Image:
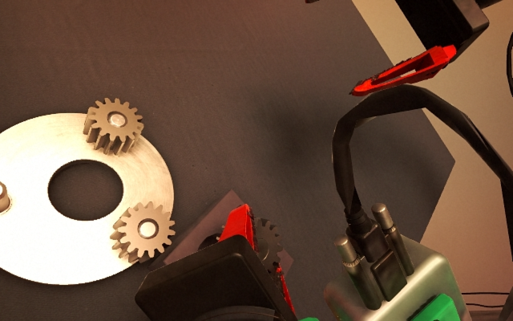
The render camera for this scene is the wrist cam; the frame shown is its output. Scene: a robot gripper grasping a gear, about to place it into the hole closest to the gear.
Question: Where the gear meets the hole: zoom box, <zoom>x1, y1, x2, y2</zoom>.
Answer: <zoom>140, 160, 300, 320</zoom>
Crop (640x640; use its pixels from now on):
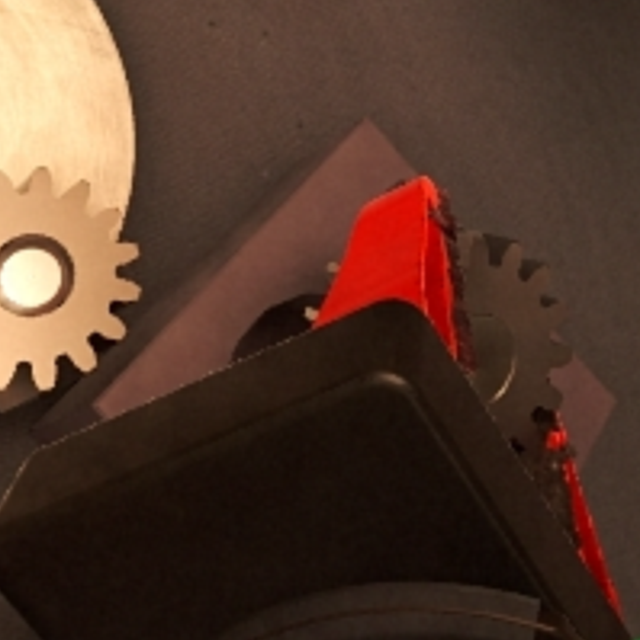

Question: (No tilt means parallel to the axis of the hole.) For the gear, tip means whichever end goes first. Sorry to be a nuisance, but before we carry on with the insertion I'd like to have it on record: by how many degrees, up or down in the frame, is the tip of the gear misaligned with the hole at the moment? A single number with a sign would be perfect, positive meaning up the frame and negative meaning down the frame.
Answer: +21°

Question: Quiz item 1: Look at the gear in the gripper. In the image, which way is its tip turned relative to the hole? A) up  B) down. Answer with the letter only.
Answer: A

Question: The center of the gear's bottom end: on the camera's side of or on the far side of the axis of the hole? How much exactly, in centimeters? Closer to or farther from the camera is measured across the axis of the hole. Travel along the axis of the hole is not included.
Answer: 0.22 cm to the far side

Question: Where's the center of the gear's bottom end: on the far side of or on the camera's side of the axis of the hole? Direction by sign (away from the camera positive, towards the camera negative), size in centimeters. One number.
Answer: +0.22

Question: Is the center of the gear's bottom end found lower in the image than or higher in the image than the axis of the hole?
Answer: Higher

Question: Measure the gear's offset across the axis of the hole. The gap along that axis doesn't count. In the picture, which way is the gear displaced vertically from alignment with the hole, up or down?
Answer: Up

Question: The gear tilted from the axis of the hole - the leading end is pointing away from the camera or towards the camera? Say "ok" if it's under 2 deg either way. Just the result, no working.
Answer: Away

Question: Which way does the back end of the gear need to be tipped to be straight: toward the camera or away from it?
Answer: The back end needs to be tipped away from the camera.

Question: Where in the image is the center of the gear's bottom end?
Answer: (400, 331)

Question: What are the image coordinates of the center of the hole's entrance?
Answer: (326, 407)

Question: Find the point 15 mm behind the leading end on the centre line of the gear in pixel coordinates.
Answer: (445, 348)

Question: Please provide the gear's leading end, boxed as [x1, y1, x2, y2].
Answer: [299, 219, 490, 447]

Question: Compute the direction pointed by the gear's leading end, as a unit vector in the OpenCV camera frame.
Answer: [-0.58, 0.05, 0.82]

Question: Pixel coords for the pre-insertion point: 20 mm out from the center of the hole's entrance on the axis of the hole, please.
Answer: (379, 391)

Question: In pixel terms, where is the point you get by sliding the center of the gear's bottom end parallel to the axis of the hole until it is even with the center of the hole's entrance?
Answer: (323, 359)
